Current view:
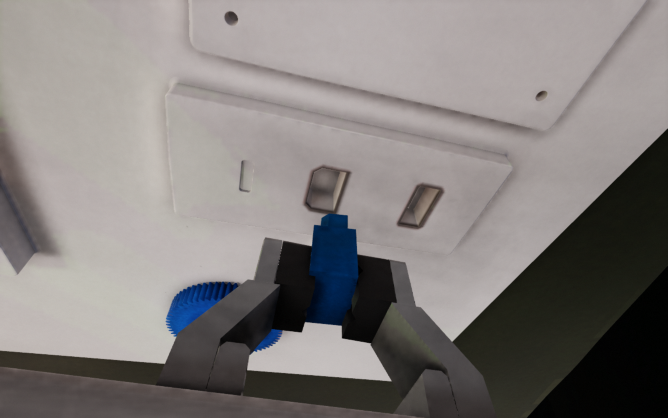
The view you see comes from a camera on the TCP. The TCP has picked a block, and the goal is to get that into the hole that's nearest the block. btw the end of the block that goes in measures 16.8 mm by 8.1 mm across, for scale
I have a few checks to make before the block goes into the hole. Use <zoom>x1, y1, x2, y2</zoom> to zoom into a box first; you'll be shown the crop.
<zoom>230, 120, 440, 330</zoom>
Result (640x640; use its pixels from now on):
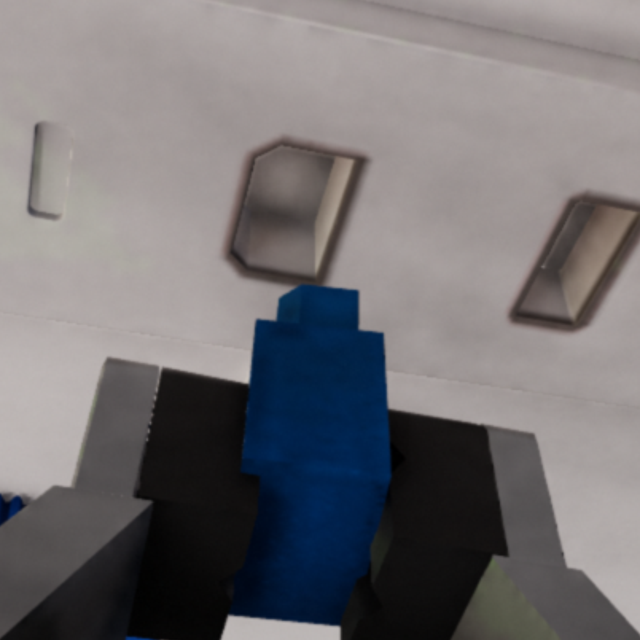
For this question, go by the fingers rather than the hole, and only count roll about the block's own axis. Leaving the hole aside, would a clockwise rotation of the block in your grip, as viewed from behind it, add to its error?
No
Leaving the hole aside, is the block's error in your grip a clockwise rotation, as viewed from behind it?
No
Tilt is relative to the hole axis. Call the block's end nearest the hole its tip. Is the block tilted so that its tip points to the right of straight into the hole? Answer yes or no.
yes
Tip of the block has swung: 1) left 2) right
2
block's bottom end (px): (309, 347)
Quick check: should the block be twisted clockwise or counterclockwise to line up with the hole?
clockwise
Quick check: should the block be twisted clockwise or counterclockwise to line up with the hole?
clockwise
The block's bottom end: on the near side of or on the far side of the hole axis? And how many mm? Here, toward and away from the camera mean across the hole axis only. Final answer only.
near side, 0.6 mm
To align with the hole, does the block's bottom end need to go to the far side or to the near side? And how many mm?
far side, 0.6 mm
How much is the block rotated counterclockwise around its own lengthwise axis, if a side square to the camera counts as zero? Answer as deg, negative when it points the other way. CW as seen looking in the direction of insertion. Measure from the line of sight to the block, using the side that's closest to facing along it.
-6
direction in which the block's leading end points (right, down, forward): [0.02, -0.60, 0.80]
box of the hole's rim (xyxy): [232, 148, 353, 281]
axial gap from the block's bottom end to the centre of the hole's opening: 21.8 mm
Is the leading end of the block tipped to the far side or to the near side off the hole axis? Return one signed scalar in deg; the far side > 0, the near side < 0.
6
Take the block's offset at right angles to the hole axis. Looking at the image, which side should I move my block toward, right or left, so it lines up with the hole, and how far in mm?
Left, 2.0 mm
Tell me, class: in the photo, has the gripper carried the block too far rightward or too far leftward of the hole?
It has carried it too far rightward.
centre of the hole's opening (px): (289, 216)
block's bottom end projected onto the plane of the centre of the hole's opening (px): (306, 212)
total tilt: 7°
